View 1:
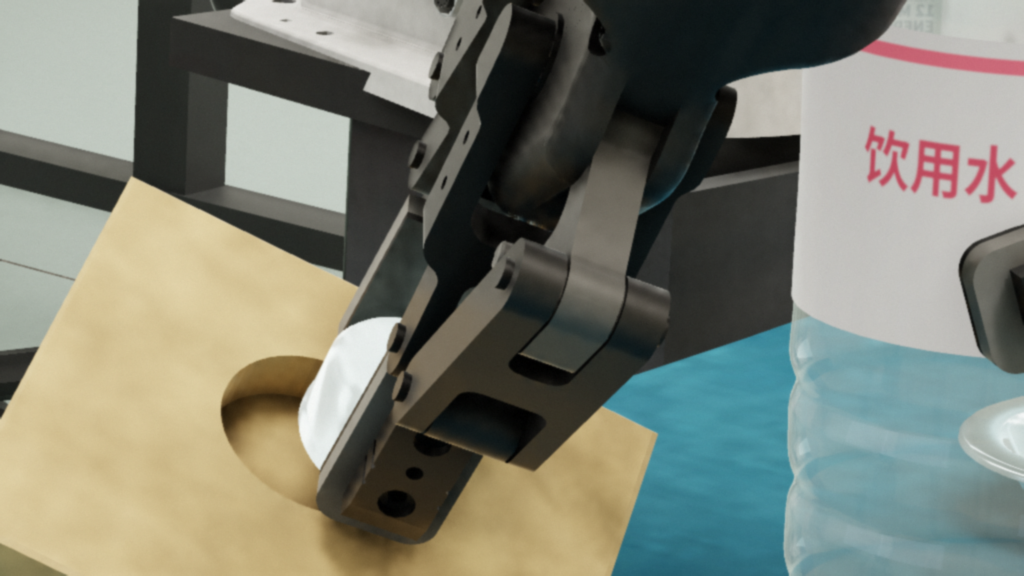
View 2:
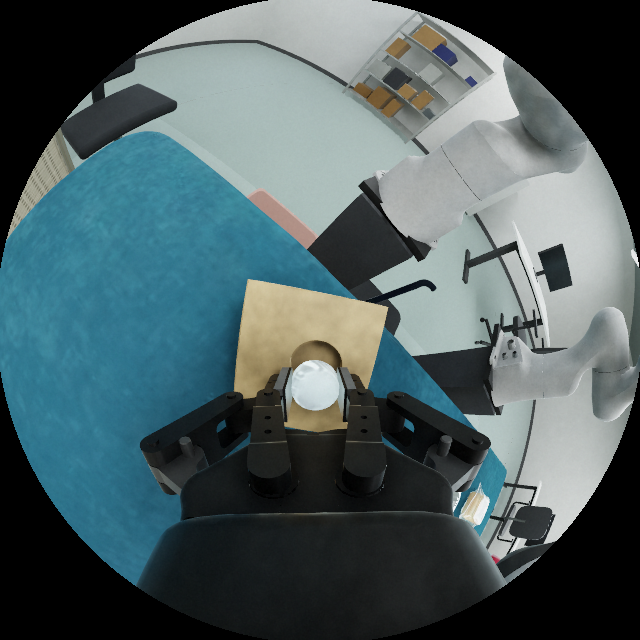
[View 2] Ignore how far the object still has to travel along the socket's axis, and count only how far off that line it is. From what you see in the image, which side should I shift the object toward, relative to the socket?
The right
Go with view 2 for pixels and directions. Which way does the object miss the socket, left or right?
left
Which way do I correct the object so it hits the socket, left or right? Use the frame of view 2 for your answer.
right
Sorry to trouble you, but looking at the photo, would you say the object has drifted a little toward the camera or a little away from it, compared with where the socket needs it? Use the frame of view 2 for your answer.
away
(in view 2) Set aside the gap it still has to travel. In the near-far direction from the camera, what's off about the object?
It's too far from the camera.
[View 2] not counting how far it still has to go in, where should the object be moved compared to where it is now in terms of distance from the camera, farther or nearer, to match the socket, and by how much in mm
nearer, 10 mm
